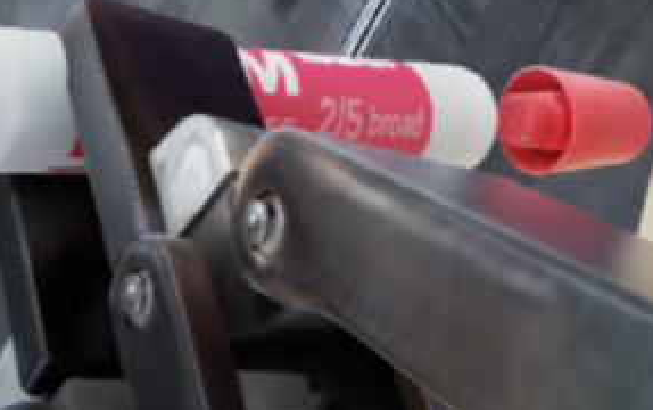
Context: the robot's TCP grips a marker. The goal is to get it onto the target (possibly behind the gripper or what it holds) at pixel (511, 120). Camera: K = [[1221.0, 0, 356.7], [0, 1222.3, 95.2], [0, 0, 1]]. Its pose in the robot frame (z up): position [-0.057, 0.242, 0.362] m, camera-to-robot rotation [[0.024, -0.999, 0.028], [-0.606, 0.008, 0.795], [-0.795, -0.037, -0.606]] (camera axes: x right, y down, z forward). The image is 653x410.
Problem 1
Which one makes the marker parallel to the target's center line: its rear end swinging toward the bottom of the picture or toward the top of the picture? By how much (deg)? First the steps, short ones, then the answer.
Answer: Leading end at (454, 120)
50 mm back along its center line: (236, 110)
If it were straight, that would be at (195, 111)
The difference has a component of 2.4 px toward the top of the picture
At about 7.1 px/mm, that's 2.4 / 7.1 = 0.3 mm
Its rear end leans asin(0.3 / 50) = 0° that way
=> 0 deg
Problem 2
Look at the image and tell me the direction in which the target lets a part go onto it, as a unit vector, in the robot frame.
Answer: [0.00, 0.00, -1.00]
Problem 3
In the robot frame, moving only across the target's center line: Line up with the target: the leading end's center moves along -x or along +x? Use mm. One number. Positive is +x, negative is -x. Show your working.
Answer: Move toward the bottom of the picture ≈ -0.4 mm, along [-1.00, 0.01, 0.00]
Move to the far side ≈ -3.4 mm, along [0.01, 1.00, 0.00]
x: -0.4 × -1.0 + -3.4 × 0.01 = 0.4 mm
=> 0.4
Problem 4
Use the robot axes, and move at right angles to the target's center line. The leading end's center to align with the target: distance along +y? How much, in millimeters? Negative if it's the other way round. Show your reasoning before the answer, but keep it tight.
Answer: Move toward the bottom of the picture ≈ -0.4 mm, along [-1.00, 0.01, 0.00]
Move to the far side ≈ -3.4 mm, along [0.01, 1.00, 0.00]
y: -0.4 × 0.01 + -3.4 × 1.0 = -3.4 mm
=> -3.4
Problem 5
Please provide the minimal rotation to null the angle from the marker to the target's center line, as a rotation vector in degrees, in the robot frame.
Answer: [-11, 0, 0]
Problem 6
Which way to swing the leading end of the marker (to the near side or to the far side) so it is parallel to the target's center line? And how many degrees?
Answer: near side, 11 deg
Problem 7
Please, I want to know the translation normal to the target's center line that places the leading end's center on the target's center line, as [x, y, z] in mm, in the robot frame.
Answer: [0.3, -3.4, 0.0]
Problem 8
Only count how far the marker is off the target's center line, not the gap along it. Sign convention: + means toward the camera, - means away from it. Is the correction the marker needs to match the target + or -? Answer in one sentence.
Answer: The correction is +.
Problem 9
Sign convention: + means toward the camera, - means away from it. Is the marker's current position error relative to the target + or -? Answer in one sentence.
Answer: The error is -.
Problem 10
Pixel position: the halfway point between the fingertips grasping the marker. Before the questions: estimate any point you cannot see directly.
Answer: (97, 88)
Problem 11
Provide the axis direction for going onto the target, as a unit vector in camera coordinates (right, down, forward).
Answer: [0.79, 0.04, 0.61]
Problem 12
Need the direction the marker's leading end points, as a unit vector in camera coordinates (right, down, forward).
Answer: [0.66, 0.04, 0.75]
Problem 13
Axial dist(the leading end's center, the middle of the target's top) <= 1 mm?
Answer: no
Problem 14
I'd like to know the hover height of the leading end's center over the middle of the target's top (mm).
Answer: 10.1 mm
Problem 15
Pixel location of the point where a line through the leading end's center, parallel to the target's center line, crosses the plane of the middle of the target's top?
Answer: (498, 121)
